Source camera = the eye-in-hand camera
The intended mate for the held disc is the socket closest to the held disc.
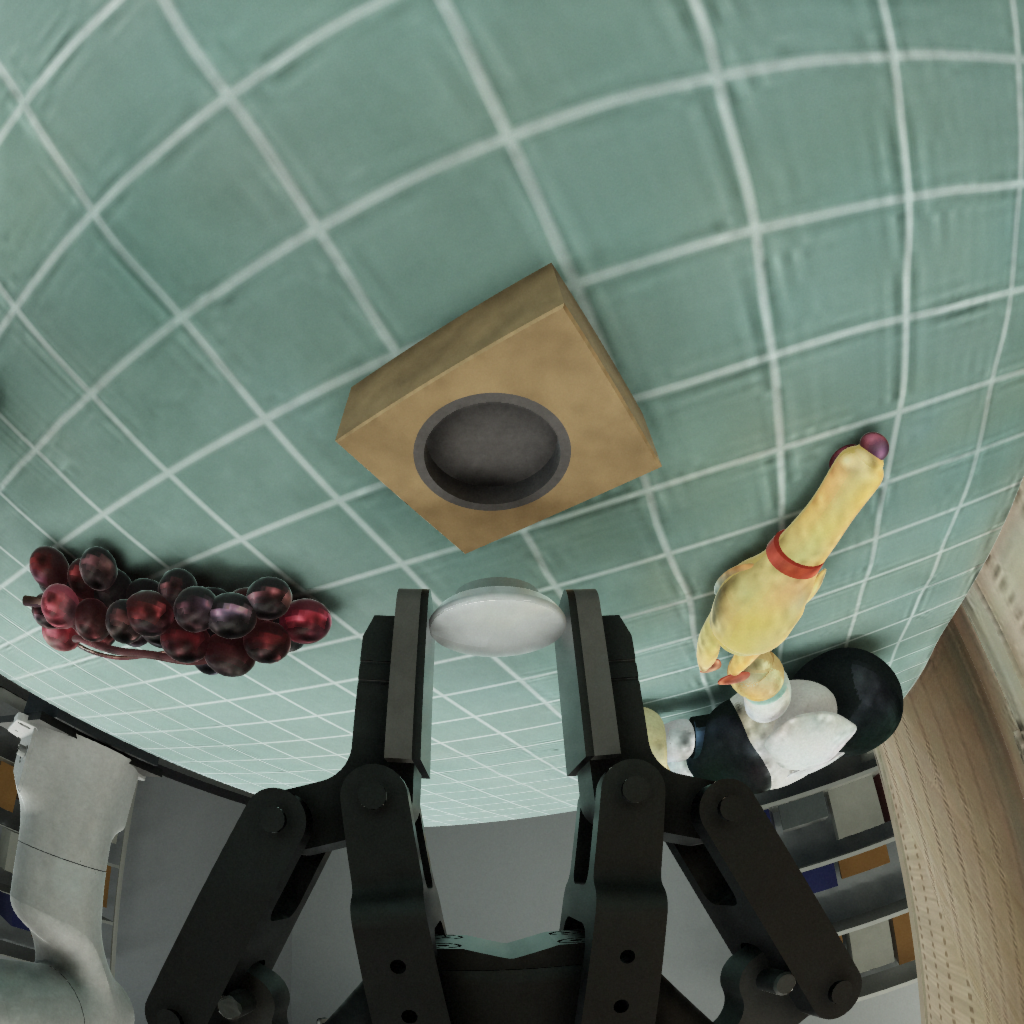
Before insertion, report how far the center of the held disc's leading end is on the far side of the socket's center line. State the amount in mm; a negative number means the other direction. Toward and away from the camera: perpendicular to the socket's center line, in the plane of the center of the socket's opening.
15
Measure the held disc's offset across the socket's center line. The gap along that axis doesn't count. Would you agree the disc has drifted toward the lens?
No
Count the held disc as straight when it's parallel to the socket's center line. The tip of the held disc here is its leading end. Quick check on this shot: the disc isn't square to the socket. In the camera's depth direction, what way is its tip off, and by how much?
Toward the camera, 4°
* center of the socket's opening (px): (492, 457)
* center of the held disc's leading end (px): (496, 599)
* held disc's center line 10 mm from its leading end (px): (497, 640)
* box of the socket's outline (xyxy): [424, 402, 560, 504]
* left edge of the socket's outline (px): (424, 460)
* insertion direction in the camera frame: [-0.05, -0.74, 0.67]
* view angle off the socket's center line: 42°
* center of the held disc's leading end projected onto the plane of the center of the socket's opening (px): (493, 500)
